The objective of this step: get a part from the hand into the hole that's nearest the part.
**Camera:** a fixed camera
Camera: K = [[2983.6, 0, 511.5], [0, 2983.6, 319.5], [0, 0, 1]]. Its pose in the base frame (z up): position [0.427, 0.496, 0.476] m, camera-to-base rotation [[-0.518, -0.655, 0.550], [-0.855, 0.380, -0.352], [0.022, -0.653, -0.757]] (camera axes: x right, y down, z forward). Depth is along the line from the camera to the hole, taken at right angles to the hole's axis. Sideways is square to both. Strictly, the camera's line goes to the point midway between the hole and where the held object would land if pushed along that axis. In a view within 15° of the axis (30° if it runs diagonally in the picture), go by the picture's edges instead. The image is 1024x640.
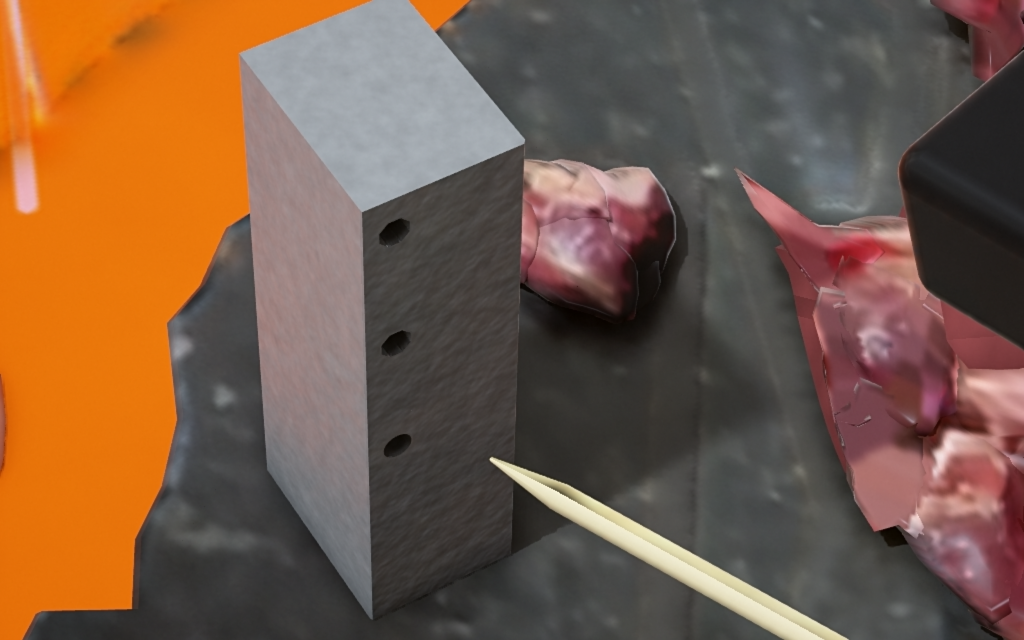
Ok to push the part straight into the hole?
Not yet. Swing the part's tail end 19° to the left and 7° away from the viewer, pivoting on its leading end. Move the part 0.0011 m to the left and 0.0026 m toward the viewer. Then guide it straight in.
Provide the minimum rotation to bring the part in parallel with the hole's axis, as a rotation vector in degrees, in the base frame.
[0, -14, -15]
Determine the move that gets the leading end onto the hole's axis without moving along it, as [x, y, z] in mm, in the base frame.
[0.0, 2.0, 2.0]
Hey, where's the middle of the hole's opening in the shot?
[396, 343]
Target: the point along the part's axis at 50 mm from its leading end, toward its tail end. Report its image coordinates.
[712, 582]
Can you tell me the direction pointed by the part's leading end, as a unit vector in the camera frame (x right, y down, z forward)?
[-0.71, -0.36, 0.60]
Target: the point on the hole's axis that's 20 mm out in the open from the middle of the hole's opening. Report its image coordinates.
[454, 421]
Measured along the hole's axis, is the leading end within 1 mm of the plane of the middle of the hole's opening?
no
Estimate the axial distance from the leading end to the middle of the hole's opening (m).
0.0289 m
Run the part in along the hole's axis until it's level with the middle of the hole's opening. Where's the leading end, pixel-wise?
[406, 346]
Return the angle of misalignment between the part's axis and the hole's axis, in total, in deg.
20°
